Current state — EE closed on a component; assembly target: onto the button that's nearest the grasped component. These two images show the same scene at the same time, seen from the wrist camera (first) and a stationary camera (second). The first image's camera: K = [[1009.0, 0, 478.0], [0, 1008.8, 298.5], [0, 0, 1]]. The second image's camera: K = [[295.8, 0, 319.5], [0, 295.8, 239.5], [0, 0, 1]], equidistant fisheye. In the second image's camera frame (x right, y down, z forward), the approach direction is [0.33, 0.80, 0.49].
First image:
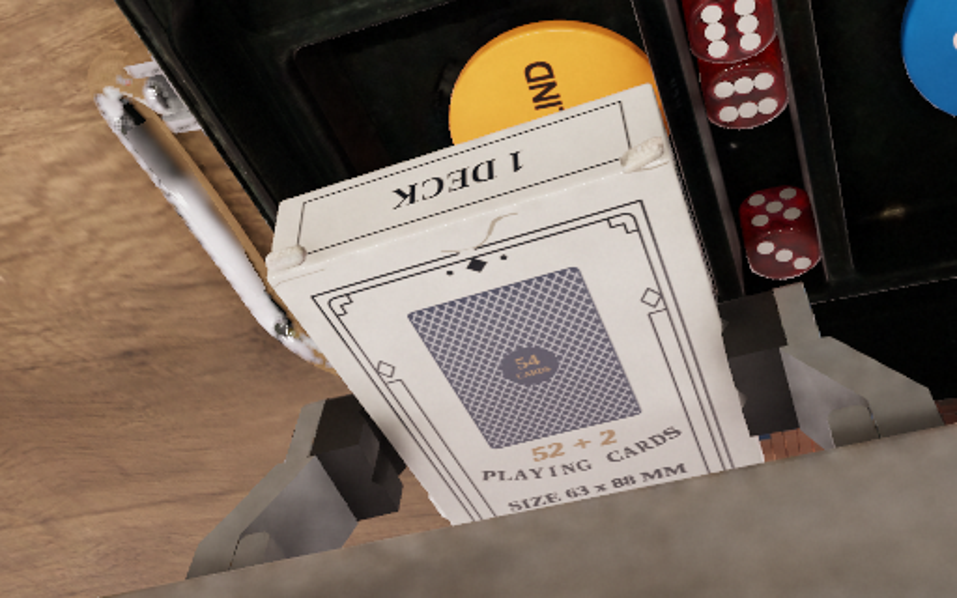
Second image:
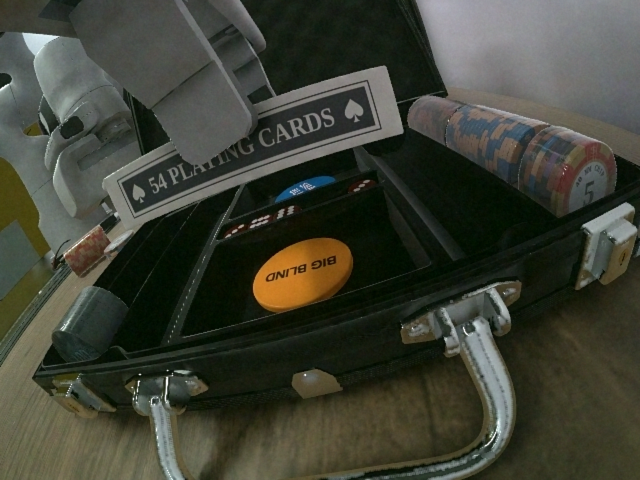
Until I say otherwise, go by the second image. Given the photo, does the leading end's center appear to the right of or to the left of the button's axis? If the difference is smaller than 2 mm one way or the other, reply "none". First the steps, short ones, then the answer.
Leading end at (262, 162), button at (299, 268)
Gap along the axis ≈ 52.1 mm
Pushed straight on, it lands at (311, 269)
Its miss has a component of 10.0 px to the right
Scale that way ≈ 2.21 px/mm
Offset = 10.0 / 2.21 = 4.5 mm
=> Right

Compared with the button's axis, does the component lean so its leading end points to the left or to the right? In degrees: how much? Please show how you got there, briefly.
Leading end at (262, 162)
10 mm back along its center line: (253, 137)
If it were straight, that would be at (252, 138)
The difference has a component of 1.6 px to the right
At about 2.75 px/mm, that's 1.6 / 2.75 = 0.6 mm
Its tail end leans asin(0.6 / 10) = 3° that way, so its leading end points to the left
=> 3 deg left

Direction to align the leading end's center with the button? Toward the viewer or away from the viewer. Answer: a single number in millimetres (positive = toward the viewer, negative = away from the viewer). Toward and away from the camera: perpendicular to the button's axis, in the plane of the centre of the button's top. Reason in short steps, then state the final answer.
The second image: leading end at (262, 162), button at (299, 268)
The first image: leading end at (543, 319), button at (558, 127)
Let g be the gap along the axis, d the offset away from the second image's camera, and s the offset to the right in the second image
s ≈ 4.5 mm
In the second image it looks 41.1 mm out along the axis: 0.84 g + 0.54 d - 0.01 s = 41.1
In the first image it looks -1.5 mm across the axis (right is positive): 0.84 d + 0.55 s = -1.5
Solving: g = 52.0 mm, d = -4.7 mm
=> -4.7

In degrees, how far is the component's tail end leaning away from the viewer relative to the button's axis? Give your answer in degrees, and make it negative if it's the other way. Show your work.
If it were straight, the component would be seen about 79° from end-on
It's seen about 84° from end-on
Its tail end leans 84 - 79 = 5° away from the viewer, so its leading end points toward the viewer
=> 5

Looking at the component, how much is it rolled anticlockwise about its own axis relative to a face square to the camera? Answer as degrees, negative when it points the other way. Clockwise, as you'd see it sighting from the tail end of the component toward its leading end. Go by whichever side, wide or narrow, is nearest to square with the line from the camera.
-12

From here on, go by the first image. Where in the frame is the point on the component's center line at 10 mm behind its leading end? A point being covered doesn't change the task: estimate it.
(546, 360)

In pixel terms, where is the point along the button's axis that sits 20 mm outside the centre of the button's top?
(556, 185)

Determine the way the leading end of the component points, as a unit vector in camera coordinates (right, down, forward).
[-0.02, -0.72, 0.69]

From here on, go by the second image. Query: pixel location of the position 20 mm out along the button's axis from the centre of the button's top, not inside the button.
(282, 232)

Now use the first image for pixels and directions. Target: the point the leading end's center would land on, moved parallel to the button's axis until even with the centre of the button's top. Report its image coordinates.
(551, 150)

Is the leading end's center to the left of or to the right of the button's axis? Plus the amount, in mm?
1.4 mm left

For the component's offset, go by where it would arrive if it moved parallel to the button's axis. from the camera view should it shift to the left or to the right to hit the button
to the right
